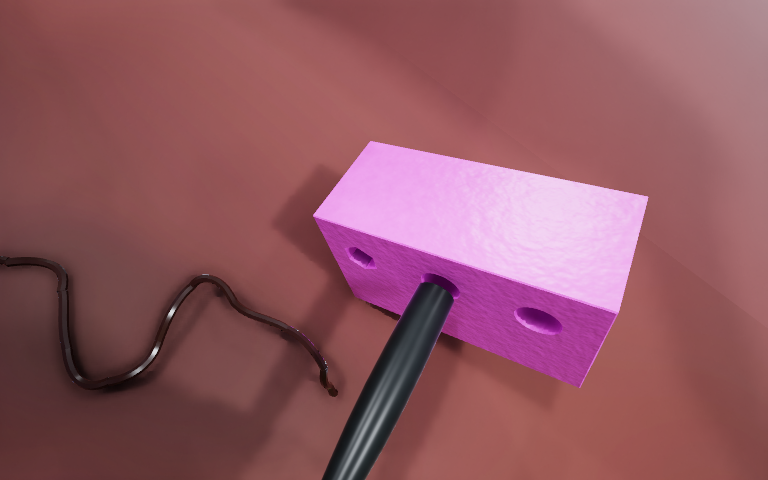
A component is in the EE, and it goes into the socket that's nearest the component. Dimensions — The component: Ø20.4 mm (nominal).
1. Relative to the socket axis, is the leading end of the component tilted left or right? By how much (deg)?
Left, 0.8 degrees

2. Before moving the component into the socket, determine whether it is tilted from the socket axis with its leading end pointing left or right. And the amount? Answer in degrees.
Left, 0.8 degrees

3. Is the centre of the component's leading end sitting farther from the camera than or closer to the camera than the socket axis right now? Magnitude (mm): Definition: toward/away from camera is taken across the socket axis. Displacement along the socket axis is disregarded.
Closer, 2 mm

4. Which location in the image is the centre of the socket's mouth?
[440, 286]

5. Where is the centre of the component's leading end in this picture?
[436, 292]

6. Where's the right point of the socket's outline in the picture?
[459, 296]

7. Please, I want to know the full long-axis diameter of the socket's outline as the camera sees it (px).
44 px

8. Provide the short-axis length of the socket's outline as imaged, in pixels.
19 px

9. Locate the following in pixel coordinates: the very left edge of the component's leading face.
[418, 283]

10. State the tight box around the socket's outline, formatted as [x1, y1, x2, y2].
[420, 273, 460, 299]

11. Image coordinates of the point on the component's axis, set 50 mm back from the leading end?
[390, 385]

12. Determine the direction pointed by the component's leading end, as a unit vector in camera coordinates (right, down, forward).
[0.47, -0.76, 0.45]

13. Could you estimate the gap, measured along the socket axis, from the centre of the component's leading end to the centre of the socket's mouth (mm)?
5 mm

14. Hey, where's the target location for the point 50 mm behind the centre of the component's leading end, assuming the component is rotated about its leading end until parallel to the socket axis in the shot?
[389, 384]

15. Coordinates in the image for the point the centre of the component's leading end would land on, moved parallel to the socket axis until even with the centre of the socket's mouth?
[440, 285]
